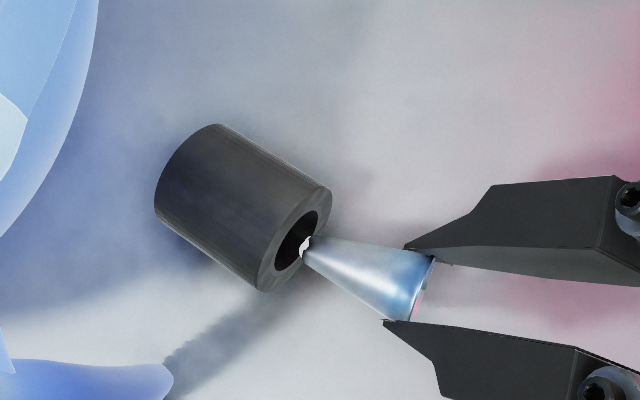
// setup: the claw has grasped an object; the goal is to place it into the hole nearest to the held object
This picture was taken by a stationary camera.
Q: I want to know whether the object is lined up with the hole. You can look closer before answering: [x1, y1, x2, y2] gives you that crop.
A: [260, 140, 490, 370]
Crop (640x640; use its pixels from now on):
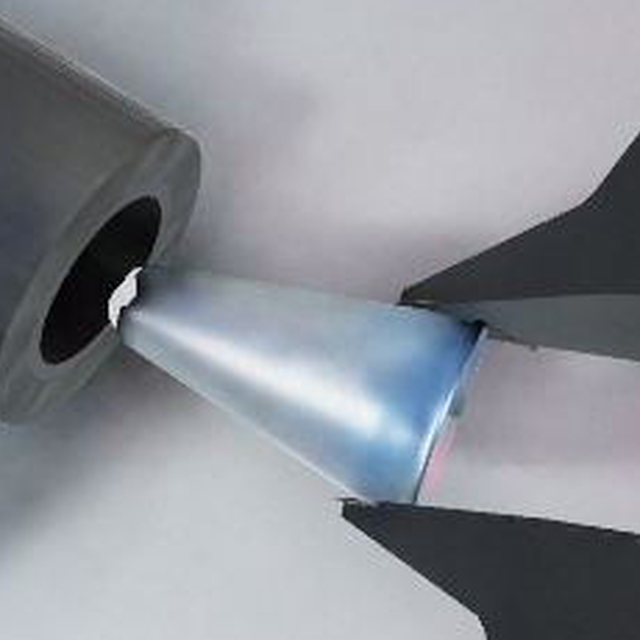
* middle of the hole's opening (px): (102, 281)
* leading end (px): (116, 294)
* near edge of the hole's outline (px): (74, 262)
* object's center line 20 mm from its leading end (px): (329, 379)
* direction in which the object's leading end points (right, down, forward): [-0.90, -0.33, 0.27]
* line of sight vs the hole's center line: 71.2°
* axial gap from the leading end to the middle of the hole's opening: 1.7 mm
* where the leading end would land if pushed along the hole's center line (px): (100, 284)
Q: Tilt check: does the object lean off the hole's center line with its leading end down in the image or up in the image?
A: down
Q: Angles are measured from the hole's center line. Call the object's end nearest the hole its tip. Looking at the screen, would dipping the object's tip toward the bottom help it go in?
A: No
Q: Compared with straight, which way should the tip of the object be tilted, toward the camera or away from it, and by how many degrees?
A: Away from the camera, 2.0°
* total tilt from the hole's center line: 11.6°
